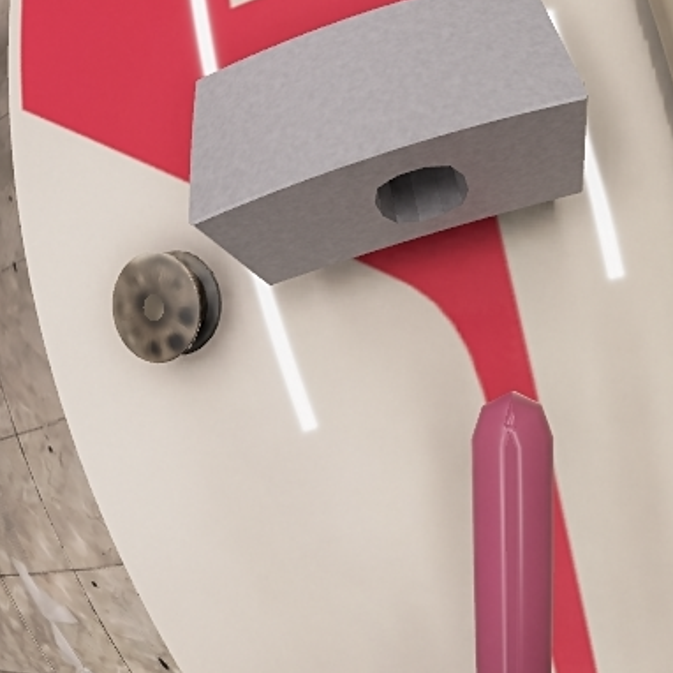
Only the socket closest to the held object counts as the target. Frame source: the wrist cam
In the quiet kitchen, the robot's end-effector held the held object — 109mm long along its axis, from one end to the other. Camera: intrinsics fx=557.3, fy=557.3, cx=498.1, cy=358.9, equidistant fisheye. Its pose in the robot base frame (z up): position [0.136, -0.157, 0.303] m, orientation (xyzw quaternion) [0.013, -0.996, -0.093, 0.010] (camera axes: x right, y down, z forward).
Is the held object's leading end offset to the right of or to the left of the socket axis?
Right

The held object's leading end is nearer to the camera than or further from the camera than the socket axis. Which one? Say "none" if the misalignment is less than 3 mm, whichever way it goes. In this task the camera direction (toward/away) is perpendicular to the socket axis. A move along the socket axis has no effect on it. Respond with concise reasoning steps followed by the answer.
Leading end at (512, 391), socket at (422, 196)
Gap along the axis ≈ 38.0 mm
Pushed straight in, it lands at (445, 144)
Its miss has a component of 44.4 px nearer to the camera
Scale that way ≈ 3.64 px/mm
Offset = 44.4 / 3.64 = 12.2 mm
Answer: Nearer

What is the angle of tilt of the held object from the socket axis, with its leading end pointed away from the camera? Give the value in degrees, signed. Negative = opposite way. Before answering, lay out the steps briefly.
If it were straight, the held object would be seen about 78° from end-on
It's seen about 91° from end-on
Its tail end leans 91 - 78 = 13° further from the camera, so its leading end points nearer to the camera
Answer: -13

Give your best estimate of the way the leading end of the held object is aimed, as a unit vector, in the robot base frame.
[0.04, -0.97, -0.22]

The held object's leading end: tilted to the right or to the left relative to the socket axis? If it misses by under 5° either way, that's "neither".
Right

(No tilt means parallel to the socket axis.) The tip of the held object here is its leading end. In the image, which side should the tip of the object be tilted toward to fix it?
Left

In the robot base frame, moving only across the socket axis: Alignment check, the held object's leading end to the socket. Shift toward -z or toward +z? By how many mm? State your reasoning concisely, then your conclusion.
Move to the right ≈ -5.5 mm, along [-0.96, -0.27, -0.06]
Move further from the camera ≈ 12.2 mm, along [-0.06, 0.43, -0.90]
z: -5.5 × -0.06 + 12.2 × -0.9 = -10.6 mm
Answer: -z, 10.6 mm
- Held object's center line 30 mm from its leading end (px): (514, 622)
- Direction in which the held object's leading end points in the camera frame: [-0.01, -1.00, 0.04]
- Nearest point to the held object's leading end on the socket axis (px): (476, 418)
